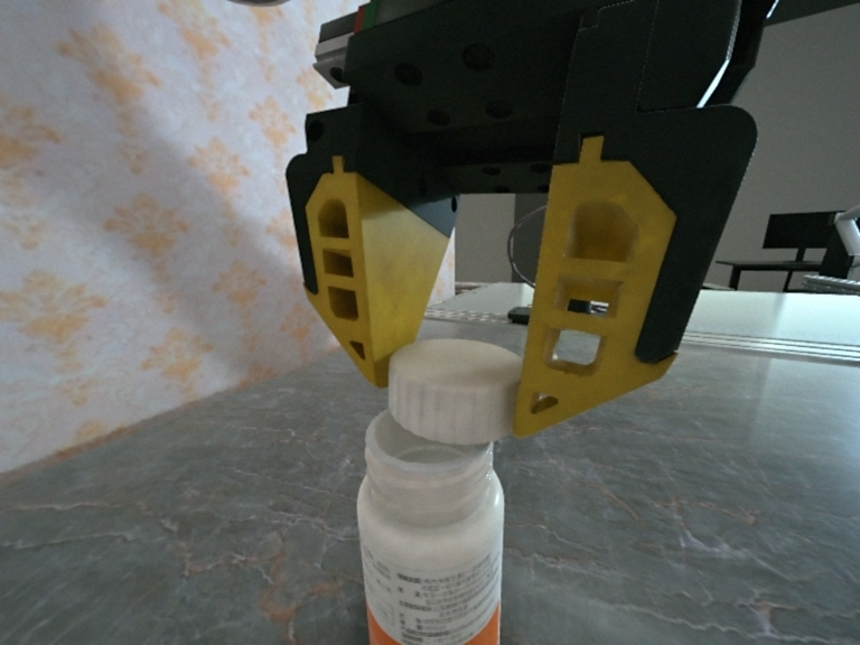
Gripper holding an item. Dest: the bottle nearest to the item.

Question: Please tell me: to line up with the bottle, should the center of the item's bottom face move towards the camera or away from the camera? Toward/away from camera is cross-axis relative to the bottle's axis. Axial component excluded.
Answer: Towards
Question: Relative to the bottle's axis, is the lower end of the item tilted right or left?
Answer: Left
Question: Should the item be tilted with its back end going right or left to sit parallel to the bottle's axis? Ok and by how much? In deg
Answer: 3 degrees left
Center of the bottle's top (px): (428, 426)
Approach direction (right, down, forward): [0.02, 0.97, 0.24]
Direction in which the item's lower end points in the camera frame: [-0.03, 0.97, 0.26]
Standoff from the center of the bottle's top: 3 mm
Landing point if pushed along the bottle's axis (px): (455, 410)
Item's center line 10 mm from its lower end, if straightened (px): (455, 373)
